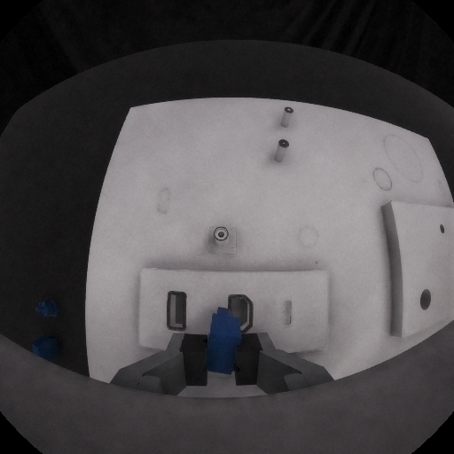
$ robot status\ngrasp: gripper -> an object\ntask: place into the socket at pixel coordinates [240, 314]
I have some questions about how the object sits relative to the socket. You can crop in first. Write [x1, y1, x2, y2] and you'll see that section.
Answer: [170, 270, 270, 370]
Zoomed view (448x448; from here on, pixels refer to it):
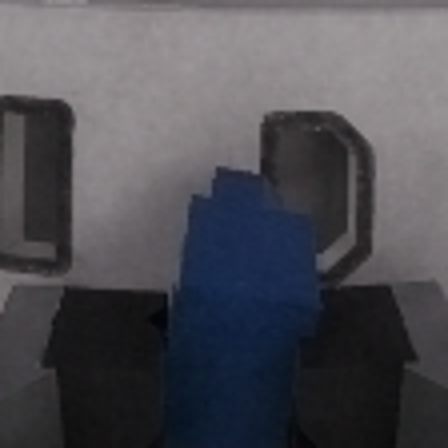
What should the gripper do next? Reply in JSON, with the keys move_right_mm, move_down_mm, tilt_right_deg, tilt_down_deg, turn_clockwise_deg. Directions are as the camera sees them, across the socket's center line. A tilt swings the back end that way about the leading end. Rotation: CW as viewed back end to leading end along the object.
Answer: {"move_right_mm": 9.4, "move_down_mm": -2.6, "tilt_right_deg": 1, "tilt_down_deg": -20, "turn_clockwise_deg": 0}
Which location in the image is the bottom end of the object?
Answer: (238, 237)
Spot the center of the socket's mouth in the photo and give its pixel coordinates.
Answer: (316, 201)
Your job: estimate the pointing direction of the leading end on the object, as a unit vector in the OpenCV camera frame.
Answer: [0.04, -0.07, 1.00]
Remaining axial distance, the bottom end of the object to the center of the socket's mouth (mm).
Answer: Hard to tell from nearly end-on: probably 2 to 15 mm. A side view would help.
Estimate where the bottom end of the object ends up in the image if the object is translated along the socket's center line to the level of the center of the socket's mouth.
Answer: (241, 221)
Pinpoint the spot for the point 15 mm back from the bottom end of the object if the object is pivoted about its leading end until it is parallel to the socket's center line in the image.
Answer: (231, 263)
